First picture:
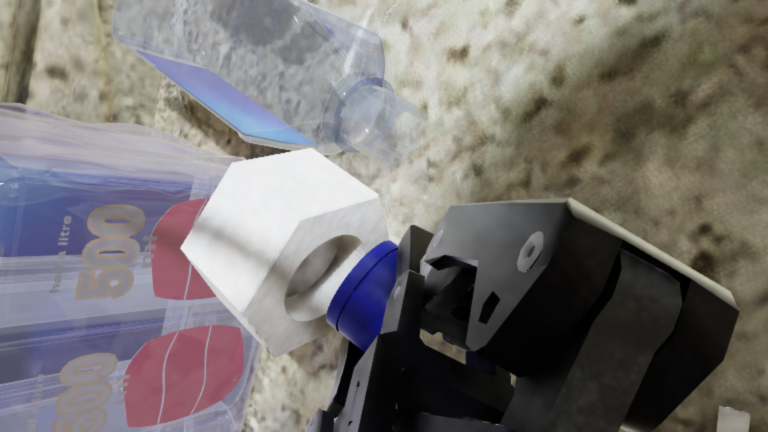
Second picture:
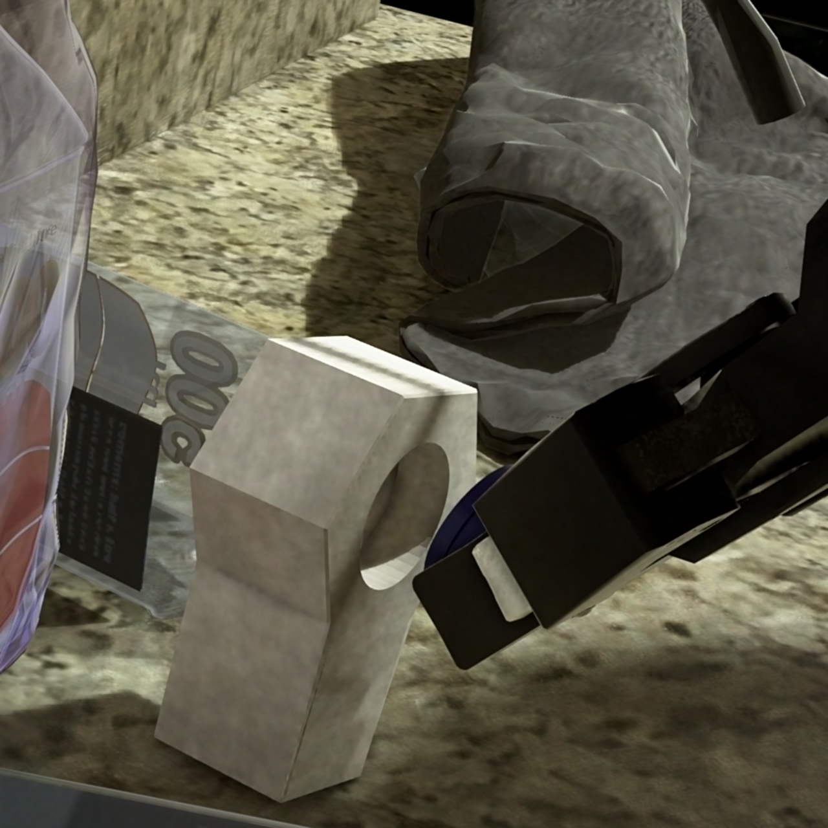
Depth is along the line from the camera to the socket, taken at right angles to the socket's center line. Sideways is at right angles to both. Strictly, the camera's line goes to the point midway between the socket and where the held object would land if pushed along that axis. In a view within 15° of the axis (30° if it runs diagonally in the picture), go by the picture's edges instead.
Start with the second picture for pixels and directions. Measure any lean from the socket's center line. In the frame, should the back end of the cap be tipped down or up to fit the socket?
up
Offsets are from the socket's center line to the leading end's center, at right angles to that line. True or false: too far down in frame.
False
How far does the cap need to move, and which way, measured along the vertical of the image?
4.3 mm toward the bottom
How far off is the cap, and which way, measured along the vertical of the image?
4.3 mm toward the top
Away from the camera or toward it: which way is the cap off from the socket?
away
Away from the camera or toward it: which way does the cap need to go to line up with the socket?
toward
